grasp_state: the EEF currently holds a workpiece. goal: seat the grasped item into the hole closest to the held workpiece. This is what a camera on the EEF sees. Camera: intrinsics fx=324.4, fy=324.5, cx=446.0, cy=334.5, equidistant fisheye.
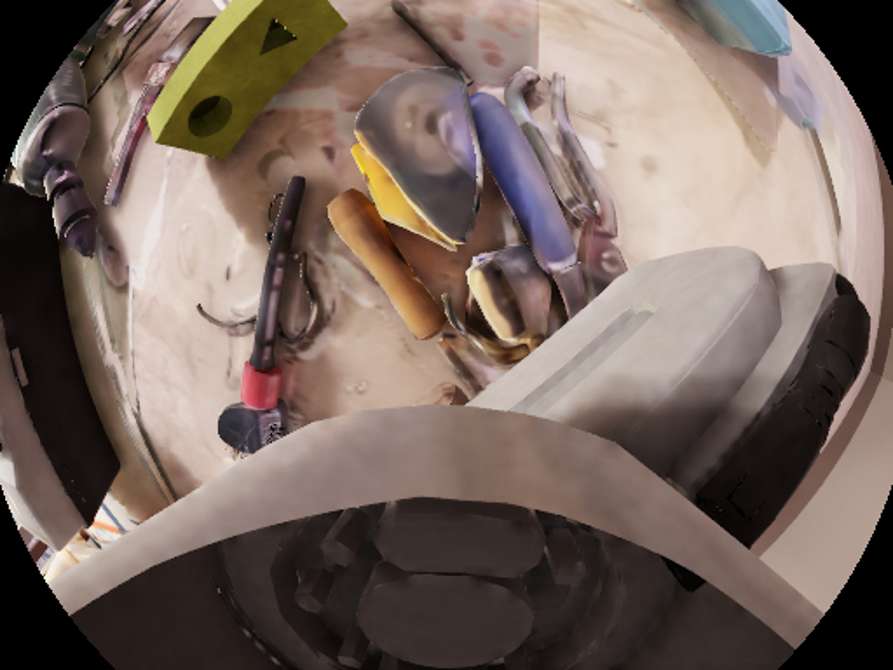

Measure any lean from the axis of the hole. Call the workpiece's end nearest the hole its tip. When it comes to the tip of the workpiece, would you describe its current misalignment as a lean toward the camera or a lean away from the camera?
Toward

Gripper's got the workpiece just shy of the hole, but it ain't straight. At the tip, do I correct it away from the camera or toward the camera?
Away

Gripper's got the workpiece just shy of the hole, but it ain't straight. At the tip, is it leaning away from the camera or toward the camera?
Toward

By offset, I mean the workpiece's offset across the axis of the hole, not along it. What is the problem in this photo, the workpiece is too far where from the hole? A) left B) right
B
